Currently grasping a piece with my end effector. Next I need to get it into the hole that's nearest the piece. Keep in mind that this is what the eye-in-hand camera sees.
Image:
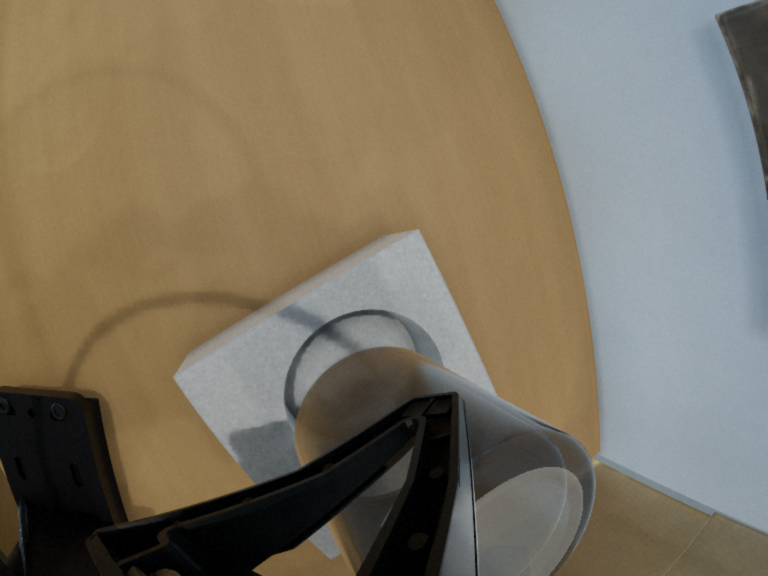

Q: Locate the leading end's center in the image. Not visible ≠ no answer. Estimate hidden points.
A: (380, 430)

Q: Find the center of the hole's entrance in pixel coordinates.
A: (369, 393)

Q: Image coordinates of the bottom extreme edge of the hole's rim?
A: (370, 466)

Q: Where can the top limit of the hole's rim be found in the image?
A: (369, 309)

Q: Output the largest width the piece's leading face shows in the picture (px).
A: 169 px

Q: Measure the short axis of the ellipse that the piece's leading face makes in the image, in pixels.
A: 144 px

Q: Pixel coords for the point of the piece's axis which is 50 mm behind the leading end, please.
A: (438, 491)

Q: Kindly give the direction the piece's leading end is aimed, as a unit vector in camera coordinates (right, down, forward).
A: [-0.36, -0.06, 0.93]

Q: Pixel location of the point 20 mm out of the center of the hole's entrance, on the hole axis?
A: (385, 409)

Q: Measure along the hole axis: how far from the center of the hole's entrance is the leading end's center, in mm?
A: 16 mm

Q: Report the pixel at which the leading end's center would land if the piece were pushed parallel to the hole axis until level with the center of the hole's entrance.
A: (369, 416)

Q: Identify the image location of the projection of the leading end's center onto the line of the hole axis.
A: (381, 406)

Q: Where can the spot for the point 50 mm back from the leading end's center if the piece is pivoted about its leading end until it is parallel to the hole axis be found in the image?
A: (435, 492)

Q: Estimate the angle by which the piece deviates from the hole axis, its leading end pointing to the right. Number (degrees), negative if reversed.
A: -1

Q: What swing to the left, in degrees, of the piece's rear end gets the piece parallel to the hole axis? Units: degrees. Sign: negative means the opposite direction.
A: 1

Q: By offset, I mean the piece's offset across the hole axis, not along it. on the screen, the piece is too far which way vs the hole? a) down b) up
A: a

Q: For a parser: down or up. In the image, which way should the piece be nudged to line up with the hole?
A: up
